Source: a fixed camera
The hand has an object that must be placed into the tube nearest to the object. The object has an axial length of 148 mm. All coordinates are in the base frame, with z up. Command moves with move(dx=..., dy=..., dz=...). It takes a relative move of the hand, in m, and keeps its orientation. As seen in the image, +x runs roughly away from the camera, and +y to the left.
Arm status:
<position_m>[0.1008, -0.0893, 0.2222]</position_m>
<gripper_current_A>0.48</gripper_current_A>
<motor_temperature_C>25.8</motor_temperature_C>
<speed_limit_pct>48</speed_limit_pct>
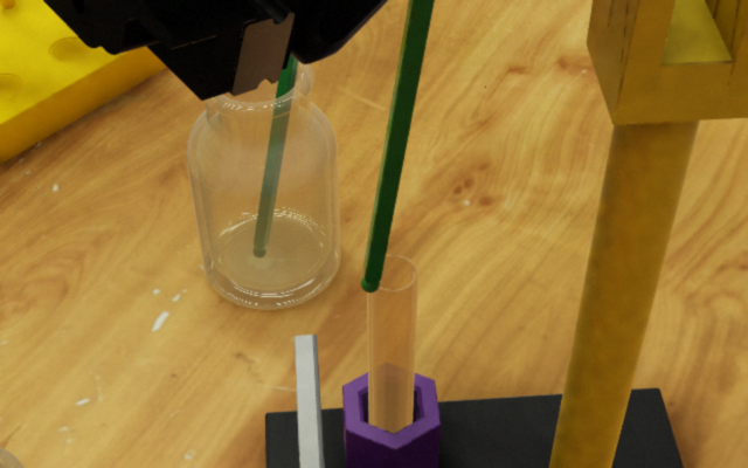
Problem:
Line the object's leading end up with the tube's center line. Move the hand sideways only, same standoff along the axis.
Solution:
move(dx=0.0078, dy=-0.0047, dz=0.0000)
